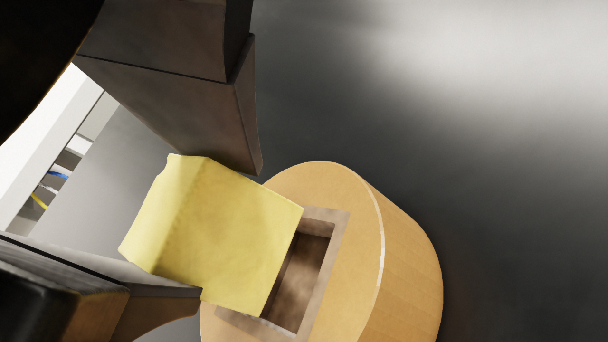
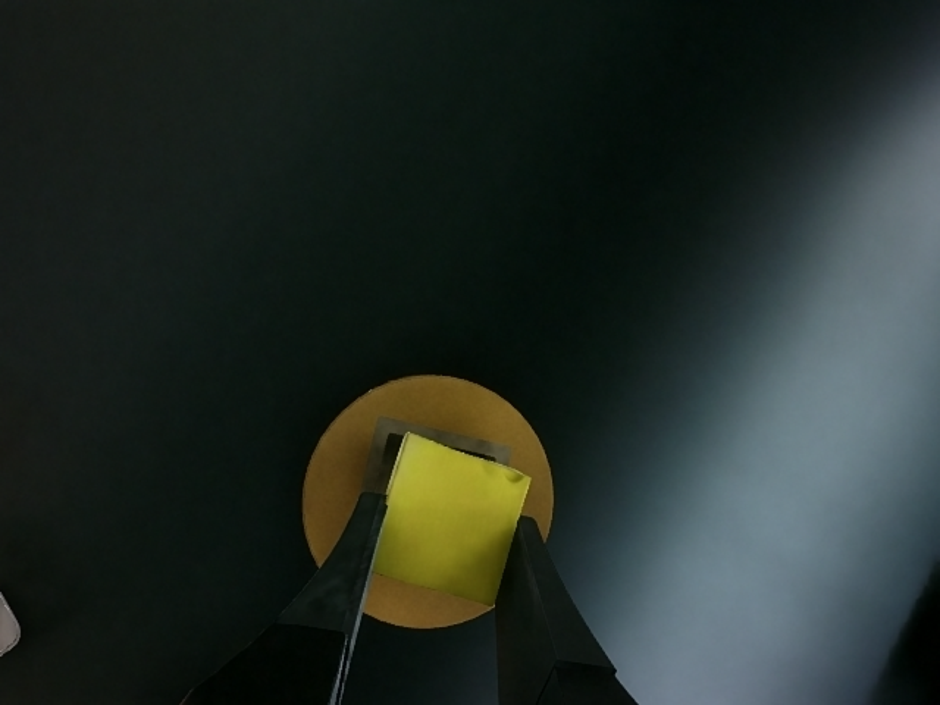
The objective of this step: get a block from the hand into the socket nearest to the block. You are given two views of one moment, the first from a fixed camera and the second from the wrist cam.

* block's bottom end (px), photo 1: [255, 249]
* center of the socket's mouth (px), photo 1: [277, 266]
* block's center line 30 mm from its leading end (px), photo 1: [172, 213]
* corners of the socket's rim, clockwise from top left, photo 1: [264, 211], [337, 222], [295, 340], [225, 306]
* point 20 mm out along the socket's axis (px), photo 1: [232, 245]
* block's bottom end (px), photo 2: [440, 506]
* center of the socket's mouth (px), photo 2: [431, 501]
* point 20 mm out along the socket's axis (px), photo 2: [435, 516]
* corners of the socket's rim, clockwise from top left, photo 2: [387, 432], [497, 455], [473, 569], [361, 548]
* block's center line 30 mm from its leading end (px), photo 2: [448, 519]
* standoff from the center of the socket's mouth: 11 mm
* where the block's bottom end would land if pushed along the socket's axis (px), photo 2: [437, 499]
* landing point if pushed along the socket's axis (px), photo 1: [278, 260]
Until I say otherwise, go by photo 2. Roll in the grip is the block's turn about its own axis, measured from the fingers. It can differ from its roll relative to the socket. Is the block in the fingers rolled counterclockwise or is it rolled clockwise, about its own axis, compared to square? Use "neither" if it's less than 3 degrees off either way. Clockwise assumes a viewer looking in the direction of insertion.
clockwise
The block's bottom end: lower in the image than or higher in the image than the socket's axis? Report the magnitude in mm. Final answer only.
higher, 1 mm
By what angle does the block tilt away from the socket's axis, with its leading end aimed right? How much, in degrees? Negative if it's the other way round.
0.1
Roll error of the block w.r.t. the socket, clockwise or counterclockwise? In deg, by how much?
clockwise, 5.0 degrees
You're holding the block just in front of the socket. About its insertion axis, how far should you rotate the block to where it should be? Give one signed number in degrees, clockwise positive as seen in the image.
-5.0°
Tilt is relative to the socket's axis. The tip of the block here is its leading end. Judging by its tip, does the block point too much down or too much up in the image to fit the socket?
down
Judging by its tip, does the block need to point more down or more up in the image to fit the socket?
up
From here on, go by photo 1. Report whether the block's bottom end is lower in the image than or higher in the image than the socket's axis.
higher
